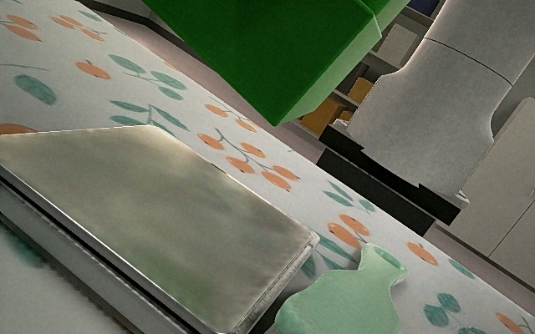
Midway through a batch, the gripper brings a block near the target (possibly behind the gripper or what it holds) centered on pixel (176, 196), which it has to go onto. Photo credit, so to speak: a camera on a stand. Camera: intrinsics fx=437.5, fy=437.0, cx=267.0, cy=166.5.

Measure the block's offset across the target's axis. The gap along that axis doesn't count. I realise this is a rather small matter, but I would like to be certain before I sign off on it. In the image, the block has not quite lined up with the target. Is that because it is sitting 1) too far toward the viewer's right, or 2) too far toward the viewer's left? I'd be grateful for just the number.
2
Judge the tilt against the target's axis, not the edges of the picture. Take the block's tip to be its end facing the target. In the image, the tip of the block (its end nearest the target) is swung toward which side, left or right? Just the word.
left
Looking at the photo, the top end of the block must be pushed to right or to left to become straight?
left
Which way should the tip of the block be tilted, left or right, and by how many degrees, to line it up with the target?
Right, 11 degrees
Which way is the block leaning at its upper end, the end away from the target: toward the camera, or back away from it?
Toward the camera
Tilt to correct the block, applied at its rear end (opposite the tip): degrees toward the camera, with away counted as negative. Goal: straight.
-5°
